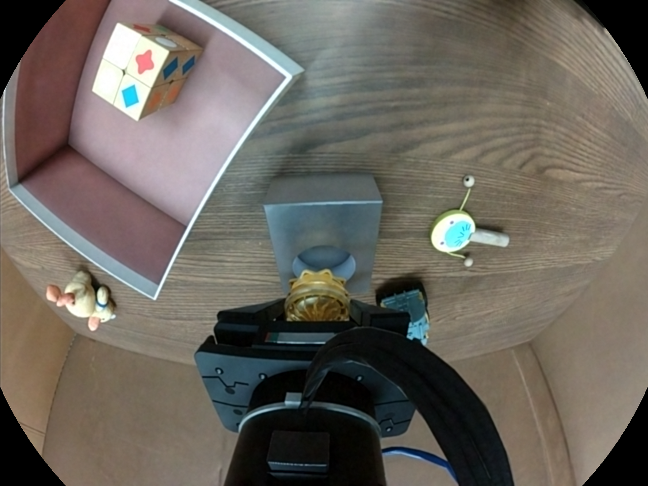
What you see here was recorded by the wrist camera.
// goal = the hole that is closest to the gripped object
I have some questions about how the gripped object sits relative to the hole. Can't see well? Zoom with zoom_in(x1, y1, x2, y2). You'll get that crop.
zoom_in(240, 210, 380, 350)
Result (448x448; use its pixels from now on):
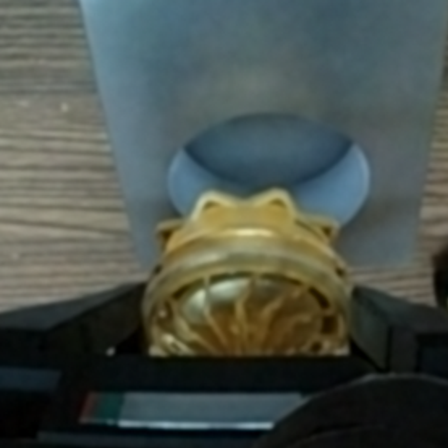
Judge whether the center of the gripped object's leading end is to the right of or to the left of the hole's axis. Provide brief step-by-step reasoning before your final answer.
Leading end at (248, 257), hole at (269, 186)
Gap along the axis ≈ 16.0 mm
Pushed straight in, it lands at (248, 210)
Its miss has a component of 20.5 px left
Scale that way ≈ 3.73 px/mm
Offset = 20.5 / 3.73 = 5.5 mm
=> Left
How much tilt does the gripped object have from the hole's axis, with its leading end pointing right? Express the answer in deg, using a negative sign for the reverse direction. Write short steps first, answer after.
Leading end at (248, 257)
30 mm back along its center line: (248, 352)
If it were straight, that would be at (248, 358)
The difference has a component of 0.3 px left
At about 4.27 px/mm, that's 0.3 / 4.27 = 0.1 mm
Its tail end leans asin(0.1 / 30) = 0° that way
=> 0
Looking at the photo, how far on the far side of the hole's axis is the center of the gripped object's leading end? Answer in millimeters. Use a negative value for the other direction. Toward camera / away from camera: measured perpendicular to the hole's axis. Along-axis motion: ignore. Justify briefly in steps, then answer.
Leading end at (248, 257), hole at (269, 186)
Gap along the axis ≈ 16.0 mm
Pushed straight in, it lands at (248, 210)
Its miss has a component of 23.8 px to the far side
Scale that way ≈ 2.46 px/mm
Offset = 23.8 / 2.46 = 9.7 mm
=> +9.7
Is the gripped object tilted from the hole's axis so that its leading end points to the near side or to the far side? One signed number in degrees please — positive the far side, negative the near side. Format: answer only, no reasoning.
+5
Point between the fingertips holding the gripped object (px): (248, 306)
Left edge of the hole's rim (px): (168, 187)
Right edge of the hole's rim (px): (369, 185)
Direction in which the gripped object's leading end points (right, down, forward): [-0.01, -0.60, 0.80]
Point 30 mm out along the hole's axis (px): (271, 279)
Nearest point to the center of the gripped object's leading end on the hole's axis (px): (270, 234)
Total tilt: 5°
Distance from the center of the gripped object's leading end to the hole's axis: 11.1 mm
